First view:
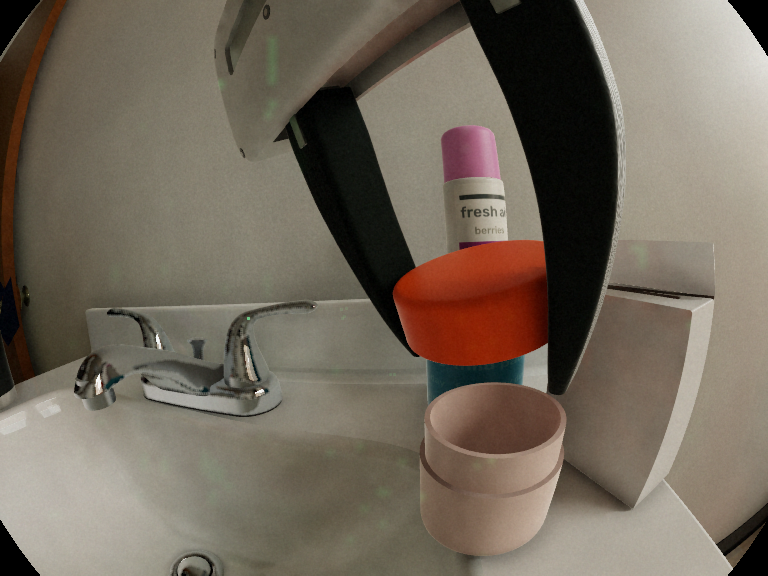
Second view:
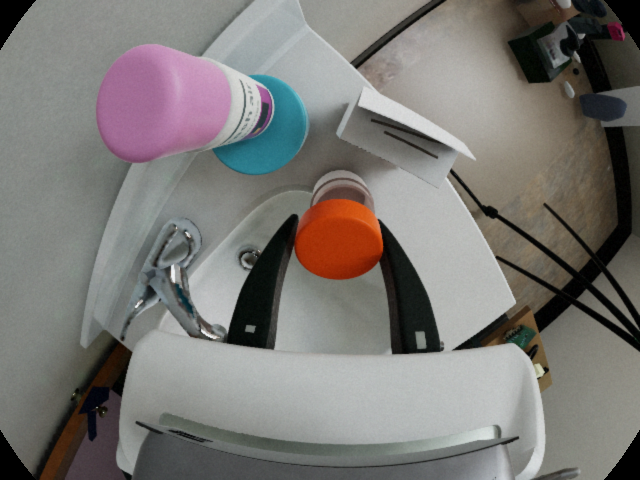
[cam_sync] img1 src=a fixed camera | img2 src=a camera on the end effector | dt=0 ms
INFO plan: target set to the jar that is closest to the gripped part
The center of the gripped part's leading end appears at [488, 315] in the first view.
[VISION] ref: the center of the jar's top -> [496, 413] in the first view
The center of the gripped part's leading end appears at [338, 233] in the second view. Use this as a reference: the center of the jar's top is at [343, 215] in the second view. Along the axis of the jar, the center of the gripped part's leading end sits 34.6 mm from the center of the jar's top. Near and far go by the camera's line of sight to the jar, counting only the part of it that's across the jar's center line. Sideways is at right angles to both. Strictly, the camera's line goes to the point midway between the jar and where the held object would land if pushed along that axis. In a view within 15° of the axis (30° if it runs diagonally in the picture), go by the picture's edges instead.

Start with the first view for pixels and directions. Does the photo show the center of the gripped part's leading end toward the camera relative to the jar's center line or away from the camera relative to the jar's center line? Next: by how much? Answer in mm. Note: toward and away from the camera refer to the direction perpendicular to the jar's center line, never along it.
2.4 mm away
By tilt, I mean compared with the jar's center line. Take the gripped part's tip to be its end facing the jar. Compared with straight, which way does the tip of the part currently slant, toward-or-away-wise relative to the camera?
Away from the camera
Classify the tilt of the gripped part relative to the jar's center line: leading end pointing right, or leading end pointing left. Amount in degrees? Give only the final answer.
10 degrees right
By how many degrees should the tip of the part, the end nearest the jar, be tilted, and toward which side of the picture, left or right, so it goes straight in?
10° to the left
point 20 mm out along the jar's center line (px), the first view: [499, 361]
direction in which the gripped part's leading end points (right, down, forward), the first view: [0.30, 0.92, 0.27]
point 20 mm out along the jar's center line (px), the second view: [344, 225]
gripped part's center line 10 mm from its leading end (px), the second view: [338, 244]
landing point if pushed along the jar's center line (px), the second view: [337, 215]
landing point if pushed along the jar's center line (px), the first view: [485, 409]
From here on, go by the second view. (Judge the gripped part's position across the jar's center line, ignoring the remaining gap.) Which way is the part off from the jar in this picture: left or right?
left
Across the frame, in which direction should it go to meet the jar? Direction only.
right
